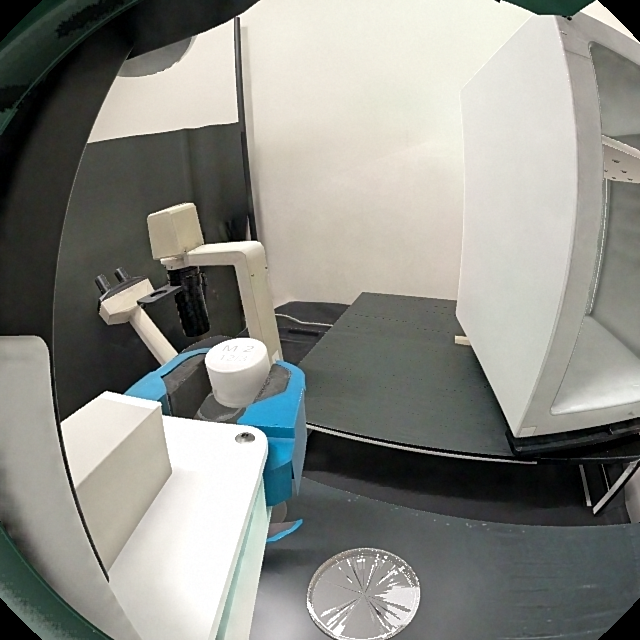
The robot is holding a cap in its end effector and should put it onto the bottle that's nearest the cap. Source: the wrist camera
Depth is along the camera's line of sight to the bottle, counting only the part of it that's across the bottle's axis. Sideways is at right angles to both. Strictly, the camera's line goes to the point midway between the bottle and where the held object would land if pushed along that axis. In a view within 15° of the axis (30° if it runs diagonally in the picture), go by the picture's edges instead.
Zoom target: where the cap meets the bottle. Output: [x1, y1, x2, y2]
[160, 310, 320, 470]
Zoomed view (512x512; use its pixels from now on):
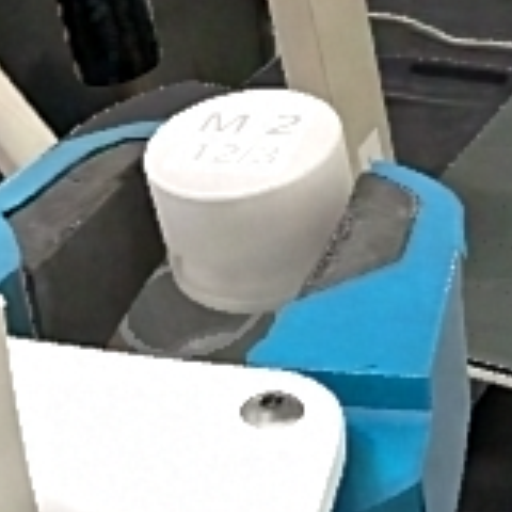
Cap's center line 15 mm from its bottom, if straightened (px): (252, 187)
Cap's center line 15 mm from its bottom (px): (252, 188)

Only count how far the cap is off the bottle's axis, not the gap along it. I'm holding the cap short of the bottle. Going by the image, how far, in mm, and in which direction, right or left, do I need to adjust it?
19.4 mm, left

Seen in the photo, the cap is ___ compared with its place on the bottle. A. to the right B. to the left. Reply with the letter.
A
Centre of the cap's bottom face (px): (267, 246)
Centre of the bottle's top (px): (192, 304)
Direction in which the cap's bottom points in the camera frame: [0.05, 0.90, 0.43]
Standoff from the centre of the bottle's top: 15.6 mm
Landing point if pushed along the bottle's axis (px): (282, 303)
